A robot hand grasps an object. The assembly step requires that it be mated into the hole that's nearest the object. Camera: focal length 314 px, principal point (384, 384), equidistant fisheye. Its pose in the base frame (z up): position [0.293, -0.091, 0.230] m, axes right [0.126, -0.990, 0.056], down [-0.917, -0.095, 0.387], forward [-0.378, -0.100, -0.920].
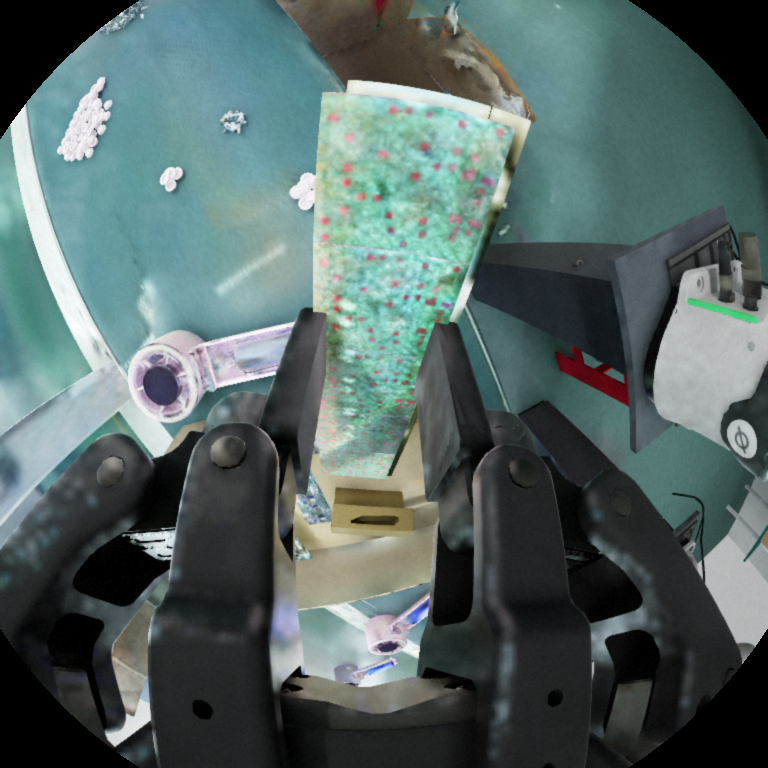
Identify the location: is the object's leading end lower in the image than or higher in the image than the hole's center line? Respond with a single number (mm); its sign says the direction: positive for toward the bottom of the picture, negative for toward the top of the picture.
-1

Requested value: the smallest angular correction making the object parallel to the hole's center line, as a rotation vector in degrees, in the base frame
[0, -1, 0]

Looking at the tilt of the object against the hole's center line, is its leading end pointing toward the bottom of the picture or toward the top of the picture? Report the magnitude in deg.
1° down

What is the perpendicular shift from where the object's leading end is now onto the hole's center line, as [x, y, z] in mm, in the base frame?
[-0.4, -20.0, 0.6]

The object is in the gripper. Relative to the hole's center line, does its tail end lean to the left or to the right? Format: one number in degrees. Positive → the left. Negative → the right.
0

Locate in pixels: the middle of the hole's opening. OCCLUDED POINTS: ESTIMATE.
(374, 519)

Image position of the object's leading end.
(356, 473)

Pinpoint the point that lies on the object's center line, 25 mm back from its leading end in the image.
(360, 451)

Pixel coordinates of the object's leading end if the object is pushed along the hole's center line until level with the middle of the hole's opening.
(349, 517)

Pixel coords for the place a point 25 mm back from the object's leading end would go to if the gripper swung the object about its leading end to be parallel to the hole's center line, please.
(360, 452)
